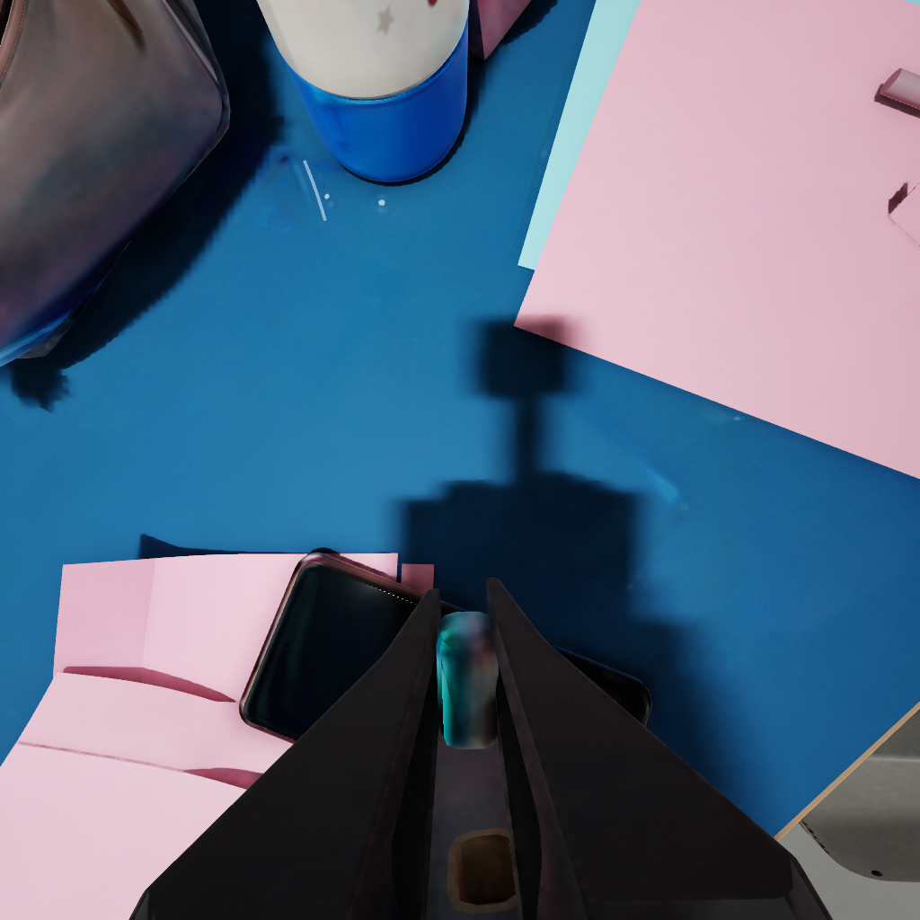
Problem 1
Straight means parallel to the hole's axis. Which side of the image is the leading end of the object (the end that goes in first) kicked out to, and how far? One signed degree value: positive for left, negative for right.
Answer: 5°
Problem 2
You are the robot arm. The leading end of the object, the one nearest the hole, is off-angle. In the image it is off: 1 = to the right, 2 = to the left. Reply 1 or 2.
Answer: 2
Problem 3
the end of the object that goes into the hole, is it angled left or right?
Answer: left
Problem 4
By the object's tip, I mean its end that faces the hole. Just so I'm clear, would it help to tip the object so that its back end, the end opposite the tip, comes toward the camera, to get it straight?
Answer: No
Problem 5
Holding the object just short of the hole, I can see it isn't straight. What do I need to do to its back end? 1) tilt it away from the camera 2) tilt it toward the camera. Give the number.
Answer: 1
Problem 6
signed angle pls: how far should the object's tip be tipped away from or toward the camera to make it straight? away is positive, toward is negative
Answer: -7°
